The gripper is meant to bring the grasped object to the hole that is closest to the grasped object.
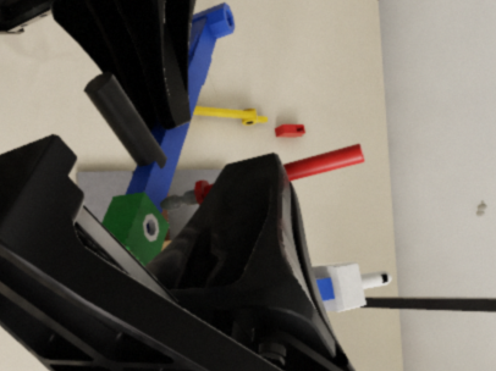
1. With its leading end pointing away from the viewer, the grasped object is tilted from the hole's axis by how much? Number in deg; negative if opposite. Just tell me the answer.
-1

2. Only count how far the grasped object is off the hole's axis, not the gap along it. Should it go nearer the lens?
Yes

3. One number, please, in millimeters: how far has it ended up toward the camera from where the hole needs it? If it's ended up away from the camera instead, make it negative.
-5 mm

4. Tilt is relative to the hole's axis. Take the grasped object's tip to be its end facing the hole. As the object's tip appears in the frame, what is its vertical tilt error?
Tip tilted down

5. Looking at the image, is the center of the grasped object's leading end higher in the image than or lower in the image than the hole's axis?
higher

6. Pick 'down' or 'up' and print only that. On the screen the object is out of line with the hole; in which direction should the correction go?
down
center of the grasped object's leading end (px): (161, 205)
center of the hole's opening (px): (151, 227)
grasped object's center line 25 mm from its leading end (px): (215, 191)
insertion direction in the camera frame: [-0.84, 0.10, 0.52]
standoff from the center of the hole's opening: 3 mm
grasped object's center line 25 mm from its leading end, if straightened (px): (216, 199)
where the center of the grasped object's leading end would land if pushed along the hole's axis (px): (155, 206)
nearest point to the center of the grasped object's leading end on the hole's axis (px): (157, 227)
